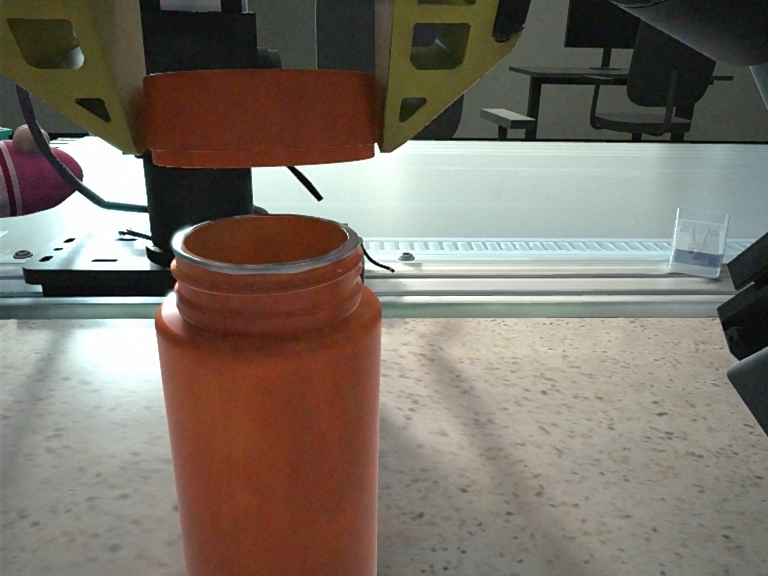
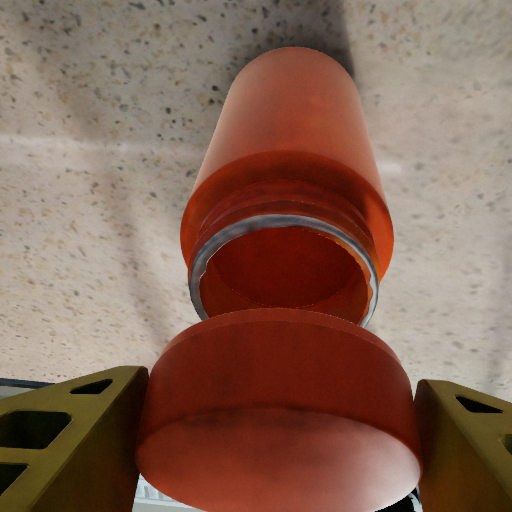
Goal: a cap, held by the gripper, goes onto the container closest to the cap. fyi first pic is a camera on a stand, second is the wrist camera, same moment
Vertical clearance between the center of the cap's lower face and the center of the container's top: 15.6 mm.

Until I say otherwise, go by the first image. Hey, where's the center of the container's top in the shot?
[267, 236]
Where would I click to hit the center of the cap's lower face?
[267, 159]
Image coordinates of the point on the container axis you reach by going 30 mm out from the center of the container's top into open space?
[260, 98]
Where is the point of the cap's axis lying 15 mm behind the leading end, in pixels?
[262, 91]
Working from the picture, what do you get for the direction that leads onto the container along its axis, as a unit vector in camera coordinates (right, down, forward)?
[-0.02, 0.93, 0.37]
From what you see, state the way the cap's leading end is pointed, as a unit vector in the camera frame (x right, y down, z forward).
[0.02, 0.97, 0.26]
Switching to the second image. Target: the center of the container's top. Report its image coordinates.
[282, 297]
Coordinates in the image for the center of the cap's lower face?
[278, 385]
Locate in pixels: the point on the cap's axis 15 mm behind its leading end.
[276, 459]
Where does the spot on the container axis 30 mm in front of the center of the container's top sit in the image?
[275, 418]
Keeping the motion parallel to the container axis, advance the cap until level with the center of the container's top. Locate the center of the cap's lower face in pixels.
[281, 329]
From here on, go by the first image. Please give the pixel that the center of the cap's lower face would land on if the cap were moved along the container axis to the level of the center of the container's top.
[270, 224]
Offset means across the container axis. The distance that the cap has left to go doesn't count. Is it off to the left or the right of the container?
right
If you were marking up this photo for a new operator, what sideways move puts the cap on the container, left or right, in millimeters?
Left, 1 mm
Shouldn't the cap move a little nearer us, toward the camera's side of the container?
Yes
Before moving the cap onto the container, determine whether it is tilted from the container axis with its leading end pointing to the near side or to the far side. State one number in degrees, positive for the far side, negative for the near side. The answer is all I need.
-7
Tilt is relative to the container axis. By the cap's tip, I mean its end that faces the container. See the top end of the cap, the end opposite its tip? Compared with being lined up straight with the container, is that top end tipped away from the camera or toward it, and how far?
Away from the camera, 7 degrees.
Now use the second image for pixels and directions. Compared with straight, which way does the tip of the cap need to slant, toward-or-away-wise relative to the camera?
Away from the camera
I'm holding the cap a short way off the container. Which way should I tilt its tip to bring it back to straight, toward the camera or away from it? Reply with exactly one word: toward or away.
away
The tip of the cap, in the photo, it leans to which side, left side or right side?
left
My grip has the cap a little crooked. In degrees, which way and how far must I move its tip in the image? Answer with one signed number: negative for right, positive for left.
-2°
